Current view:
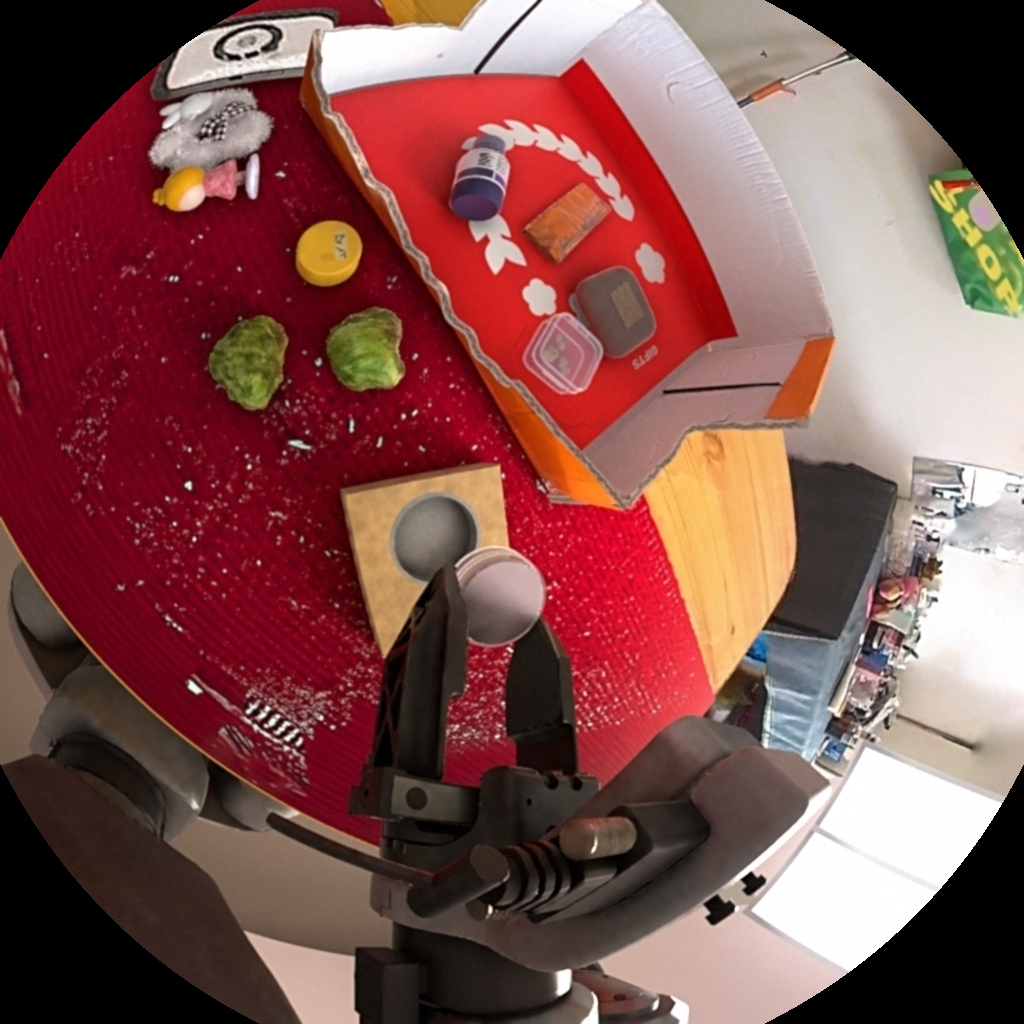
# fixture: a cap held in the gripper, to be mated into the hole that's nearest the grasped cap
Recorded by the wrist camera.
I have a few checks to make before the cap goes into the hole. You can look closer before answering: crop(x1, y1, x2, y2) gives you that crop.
crop(340, 460, 580, 700)
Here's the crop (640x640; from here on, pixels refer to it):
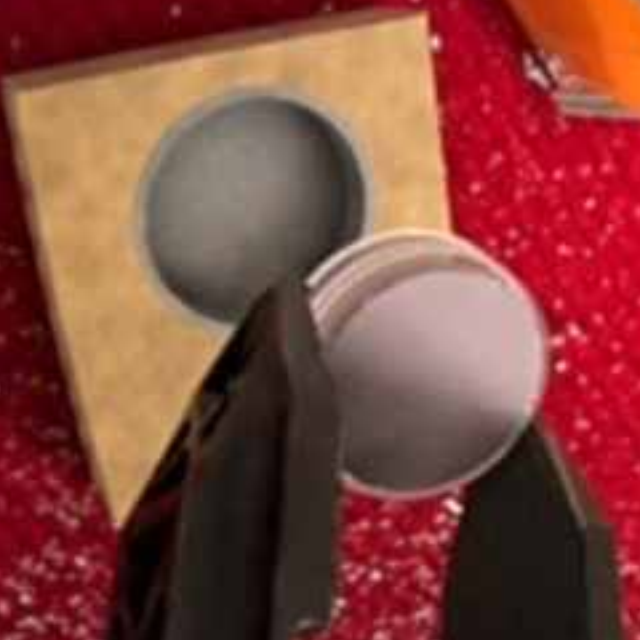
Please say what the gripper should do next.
Tilt the cap's rear end 4° to the right and 4° toward the top of the picture, pivoting on its leading end. Move the cap 9.1 mm to the left and 13.5 mm toward the top of the picture. Then guide it straight in.
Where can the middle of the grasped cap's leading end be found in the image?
[396, 347]
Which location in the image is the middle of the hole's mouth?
[258, 214]
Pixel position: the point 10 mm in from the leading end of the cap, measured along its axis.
[422, 375]
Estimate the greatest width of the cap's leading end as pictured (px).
252
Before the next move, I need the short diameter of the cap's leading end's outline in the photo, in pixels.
211
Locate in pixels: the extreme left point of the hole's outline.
[142, 227]
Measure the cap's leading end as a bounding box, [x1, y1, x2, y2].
[273, 227, 510, 457]
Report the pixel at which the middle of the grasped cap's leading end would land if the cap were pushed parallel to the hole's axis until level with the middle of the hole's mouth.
[309, 280]
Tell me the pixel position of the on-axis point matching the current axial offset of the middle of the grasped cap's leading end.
[337, 270]
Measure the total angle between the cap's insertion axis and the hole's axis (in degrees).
6
